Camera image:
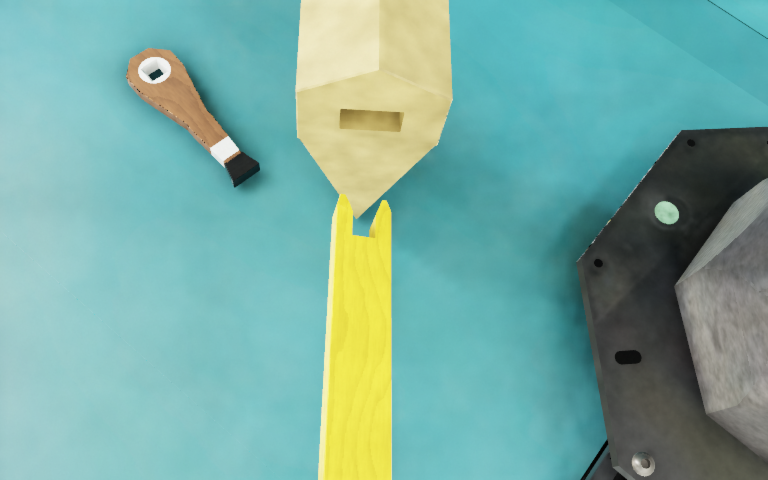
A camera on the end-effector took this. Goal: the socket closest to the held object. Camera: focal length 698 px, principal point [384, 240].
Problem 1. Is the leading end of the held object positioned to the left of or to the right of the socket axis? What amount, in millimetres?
Left, 2.8 mm
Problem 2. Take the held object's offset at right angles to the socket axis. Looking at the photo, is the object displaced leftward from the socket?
Yes
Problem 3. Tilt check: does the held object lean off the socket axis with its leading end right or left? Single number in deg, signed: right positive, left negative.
0
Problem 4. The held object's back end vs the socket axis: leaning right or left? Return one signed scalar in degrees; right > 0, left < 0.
0
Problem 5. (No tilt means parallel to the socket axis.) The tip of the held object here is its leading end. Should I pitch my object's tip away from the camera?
No.
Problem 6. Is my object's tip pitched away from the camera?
Yes.
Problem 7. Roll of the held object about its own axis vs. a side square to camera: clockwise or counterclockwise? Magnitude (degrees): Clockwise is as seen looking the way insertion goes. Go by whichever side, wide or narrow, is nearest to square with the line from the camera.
Clockwise, 12°
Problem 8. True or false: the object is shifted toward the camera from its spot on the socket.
False
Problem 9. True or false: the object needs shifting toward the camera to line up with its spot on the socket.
True
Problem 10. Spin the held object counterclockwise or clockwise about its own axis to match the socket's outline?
Counterclockwise
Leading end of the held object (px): [361, 202]
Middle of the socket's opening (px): [371, 120]
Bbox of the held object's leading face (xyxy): [335, 192, 388, 212]
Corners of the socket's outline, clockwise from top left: [340, 108], [404, 112], [400, 132], [338, 128]
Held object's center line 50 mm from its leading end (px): [358, 339]
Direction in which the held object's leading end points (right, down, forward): [0.00, -0.84, 0.55]
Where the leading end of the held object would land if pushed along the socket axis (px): [363, 124]
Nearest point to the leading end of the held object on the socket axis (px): [370, 199]
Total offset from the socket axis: 3.6 mm
